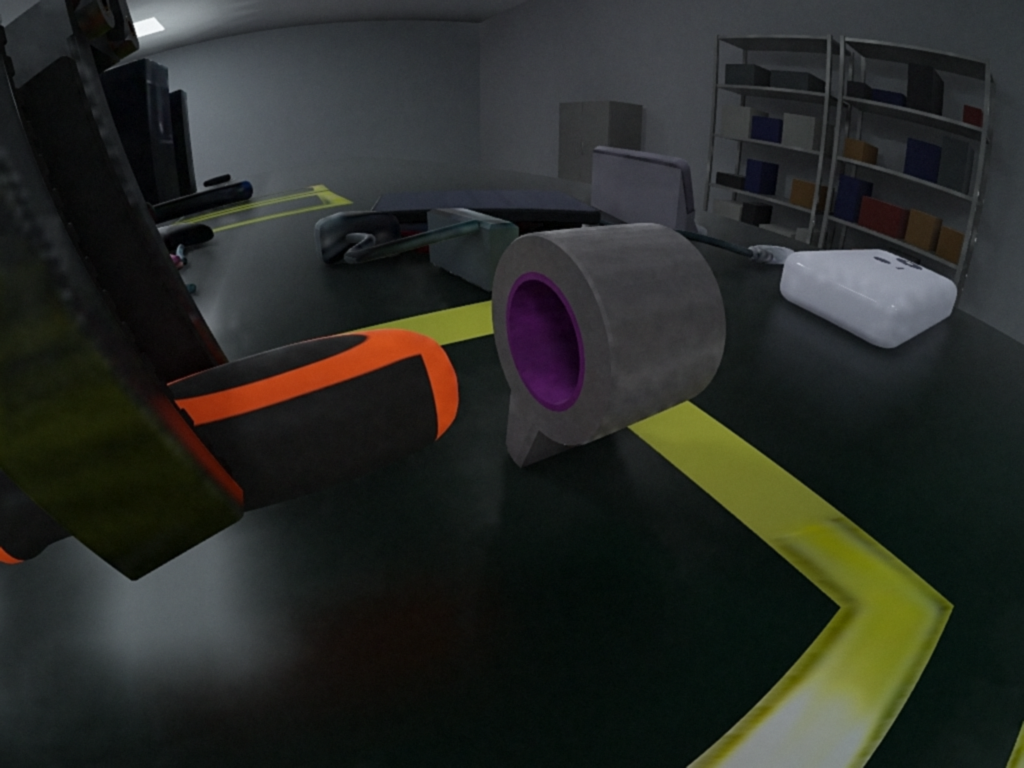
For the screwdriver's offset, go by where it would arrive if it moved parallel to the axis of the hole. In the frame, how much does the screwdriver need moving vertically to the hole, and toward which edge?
1.6 mm, toward the top edge

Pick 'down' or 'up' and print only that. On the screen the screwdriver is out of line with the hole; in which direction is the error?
down

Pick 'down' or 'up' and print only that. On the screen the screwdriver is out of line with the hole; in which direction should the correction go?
up
